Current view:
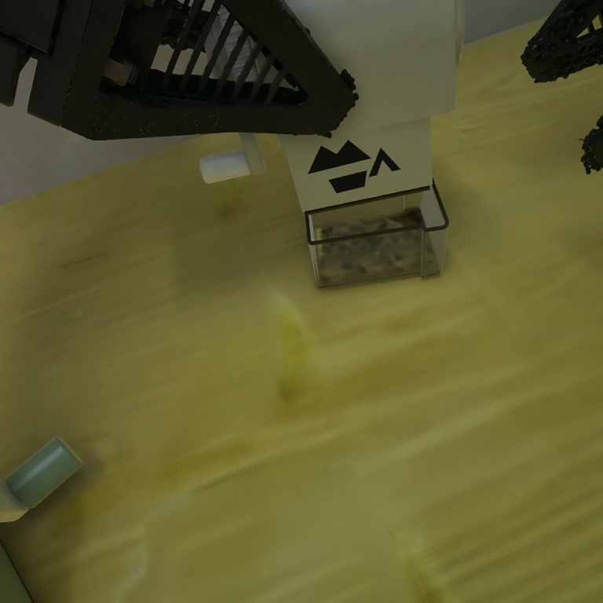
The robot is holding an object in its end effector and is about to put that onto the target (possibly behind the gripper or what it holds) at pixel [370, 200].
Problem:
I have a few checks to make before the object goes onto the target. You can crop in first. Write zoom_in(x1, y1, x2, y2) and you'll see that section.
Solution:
zoom_in(170, 0, 540, 370)
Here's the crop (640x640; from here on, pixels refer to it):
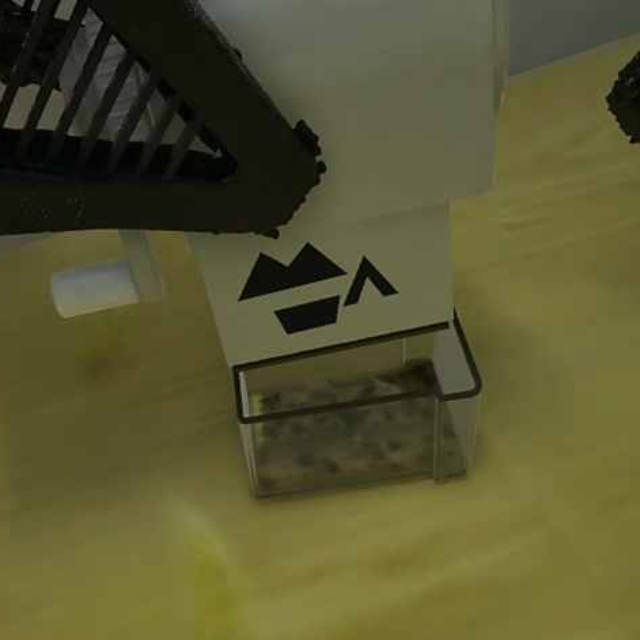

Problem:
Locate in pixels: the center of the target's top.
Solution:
(346, 346)

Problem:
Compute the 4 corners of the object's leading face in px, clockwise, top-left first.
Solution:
(219, 253), (410, 210), (454, 327), (229, 374)

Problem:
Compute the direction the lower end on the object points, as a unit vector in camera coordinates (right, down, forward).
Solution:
[0.21, 0.64, 0.73]

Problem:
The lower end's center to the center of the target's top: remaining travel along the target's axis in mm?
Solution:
15.8 mm

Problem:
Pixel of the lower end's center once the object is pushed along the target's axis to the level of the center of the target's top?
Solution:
(331, 341)

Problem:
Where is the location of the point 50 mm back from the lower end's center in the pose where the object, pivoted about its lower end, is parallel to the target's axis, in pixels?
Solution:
(304, 68)

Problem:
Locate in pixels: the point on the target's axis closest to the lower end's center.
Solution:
(341, 292)

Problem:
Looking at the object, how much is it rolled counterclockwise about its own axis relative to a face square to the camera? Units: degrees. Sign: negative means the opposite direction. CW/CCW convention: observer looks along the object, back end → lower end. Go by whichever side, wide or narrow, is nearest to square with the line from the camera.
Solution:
2

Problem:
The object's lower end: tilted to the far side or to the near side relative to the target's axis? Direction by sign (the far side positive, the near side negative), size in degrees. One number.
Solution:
0

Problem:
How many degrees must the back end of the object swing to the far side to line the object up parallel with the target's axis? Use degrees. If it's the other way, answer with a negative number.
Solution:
0

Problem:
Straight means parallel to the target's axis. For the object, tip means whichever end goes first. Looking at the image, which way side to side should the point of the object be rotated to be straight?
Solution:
Left
